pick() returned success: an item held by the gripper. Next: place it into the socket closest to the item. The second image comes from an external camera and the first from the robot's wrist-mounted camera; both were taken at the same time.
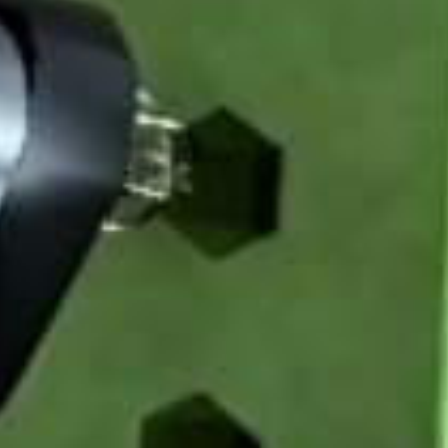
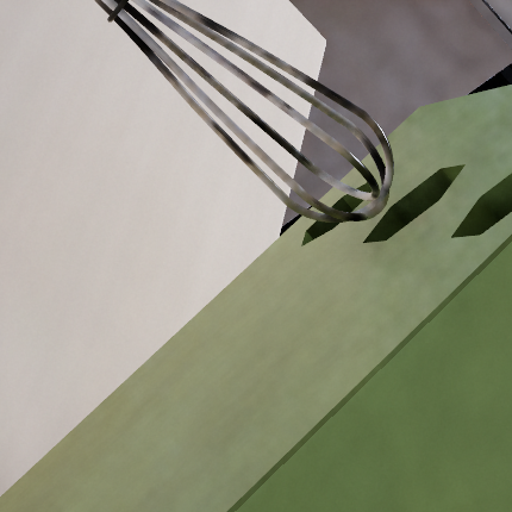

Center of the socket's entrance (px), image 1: (218, 183)
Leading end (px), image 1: (183, 173)
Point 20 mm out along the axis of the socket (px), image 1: (121, 167)
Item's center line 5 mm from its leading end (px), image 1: (154, 165)
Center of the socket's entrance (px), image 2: (413, 203)
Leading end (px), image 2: (385, 206)
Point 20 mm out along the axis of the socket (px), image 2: (328, 101)
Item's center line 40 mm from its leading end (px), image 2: (171, 34)
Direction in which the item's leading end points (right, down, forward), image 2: [0.76, 0.60, 0.24]
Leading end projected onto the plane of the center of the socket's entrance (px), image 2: (396, 219)
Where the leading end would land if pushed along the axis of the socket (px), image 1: (195, 175)
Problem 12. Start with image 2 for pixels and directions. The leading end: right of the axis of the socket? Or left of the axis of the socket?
Left
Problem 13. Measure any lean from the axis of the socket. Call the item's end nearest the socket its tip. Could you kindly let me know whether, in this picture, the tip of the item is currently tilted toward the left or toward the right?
The tip is tilted toward the right.
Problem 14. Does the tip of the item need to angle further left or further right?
Further left
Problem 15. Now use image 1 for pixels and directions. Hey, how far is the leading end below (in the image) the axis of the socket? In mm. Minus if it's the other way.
-1
